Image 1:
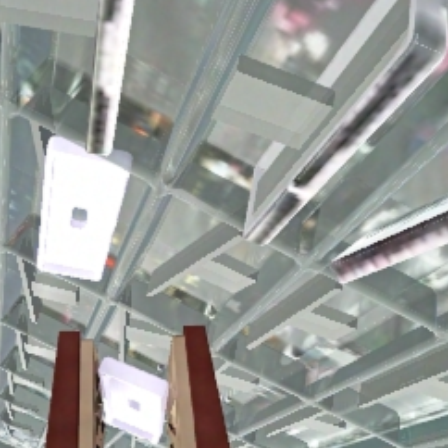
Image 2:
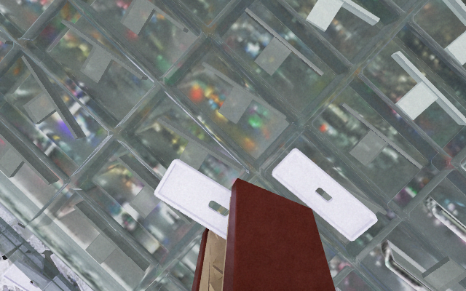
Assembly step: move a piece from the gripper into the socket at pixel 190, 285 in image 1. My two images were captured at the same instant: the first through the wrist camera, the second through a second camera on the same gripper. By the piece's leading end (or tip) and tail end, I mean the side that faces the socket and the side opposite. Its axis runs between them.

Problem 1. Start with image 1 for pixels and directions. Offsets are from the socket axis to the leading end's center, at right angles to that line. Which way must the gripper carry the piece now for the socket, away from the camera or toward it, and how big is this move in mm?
Toward the camera, 25 mm.
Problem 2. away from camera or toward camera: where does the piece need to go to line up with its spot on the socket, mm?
toward camera, 25 mm
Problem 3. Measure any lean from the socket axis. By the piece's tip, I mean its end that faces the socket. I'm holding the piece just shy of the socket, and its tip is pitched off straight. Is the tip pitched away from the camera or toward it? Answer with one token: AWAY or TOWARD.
TOWARD
